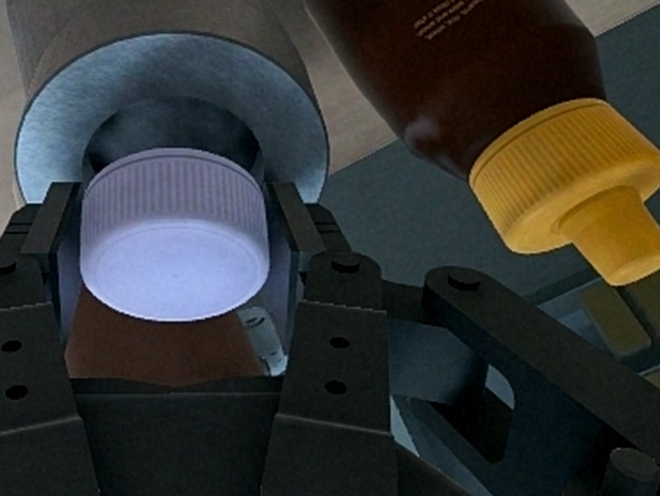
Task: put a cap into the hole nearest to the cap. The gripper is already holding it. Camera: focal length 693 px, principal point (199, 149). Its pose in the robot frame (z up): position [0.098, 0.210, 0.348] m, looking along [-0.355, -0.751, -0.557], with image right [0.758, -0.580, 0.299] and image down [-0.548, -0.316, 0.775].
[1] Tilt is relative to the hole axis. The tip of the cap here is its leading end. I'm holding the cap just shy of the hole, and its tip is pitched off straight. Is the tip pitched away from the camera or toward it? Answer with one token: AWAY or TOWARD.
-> TOWARD
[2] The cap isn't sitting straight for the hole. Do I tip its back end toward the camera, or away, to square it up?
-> Toward
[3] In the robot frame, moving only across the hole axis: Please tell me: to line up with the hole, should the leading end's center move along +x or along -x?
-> +x
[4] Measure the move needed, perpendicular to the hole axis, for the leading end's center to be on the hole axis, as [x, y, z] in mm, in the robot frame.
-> [3.1, 3.1, -1.3]
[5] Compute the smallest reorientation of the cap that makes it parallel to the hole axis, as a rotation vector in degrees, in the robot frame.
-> [-8, 7, -3]
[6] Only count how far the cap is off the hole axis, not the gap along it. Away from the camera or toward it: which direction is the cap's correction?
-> Toward the camera.
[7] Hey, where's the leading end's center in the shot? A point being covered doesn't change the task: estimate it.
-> (173, 206)
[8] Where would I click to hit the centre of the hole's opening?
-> (173, 173)
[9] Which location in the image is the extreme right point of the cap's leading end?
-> (263, 205)
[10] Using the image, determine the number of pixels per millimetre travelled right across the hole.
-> 4.3
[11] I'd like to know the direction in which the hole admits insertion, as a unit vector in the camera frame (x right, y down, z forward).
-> [-0.04, -0.58, 0.81]
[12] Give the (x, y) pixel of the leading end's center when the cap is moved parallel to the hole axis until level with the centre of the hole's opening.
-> (173, 189)
